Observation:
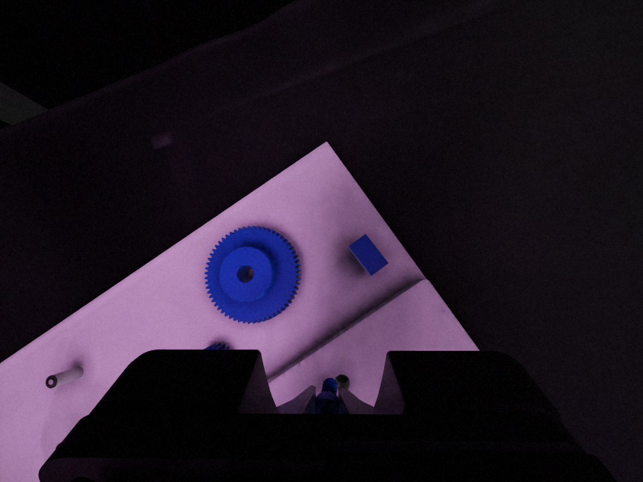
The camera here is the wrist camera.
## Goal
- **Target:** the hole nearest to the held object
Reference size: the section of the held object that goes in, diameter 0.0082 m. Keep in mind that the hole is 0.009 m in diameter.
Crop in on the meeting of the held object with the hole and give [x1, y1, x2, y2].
[280, 340, 380, 440]
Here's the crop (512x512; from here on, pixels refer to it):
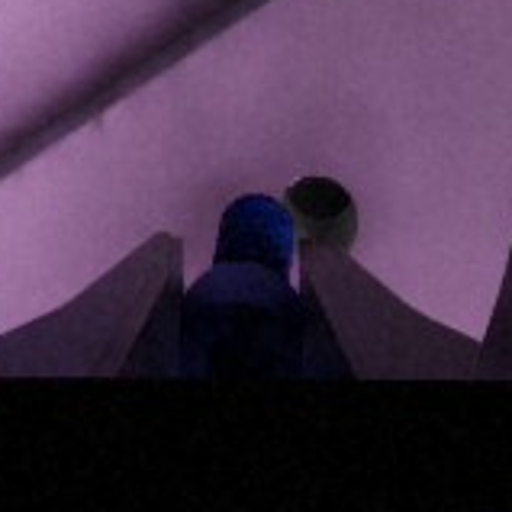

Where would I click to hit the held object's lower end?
(256, 229)

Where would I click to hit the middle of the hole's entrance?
(316, 219)

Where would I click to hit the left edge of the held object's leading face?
(219, 222)

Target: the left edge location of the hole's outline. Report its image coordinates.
(277, 211)

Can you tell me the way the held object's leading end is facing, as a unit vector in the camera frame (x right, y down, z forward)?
[0.10, 0.03, 0.99]

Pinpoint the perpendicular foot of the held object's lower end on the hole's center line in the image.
(314, 241)

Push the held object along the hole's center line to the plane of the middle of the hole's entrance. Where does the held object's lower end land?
(261, 207)

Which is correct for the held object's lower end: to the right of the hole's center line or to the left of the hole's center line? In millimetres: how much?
Left, 6.4 mm

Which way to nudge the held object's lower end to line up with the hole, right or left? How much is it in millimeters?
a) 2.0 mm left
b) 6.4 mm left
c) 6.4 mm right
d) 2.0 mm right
c

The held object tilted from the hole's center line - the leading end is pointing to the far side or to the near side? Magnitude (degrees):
Near side, 6 deg

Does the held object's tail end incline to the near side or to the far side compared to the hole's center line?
Far side
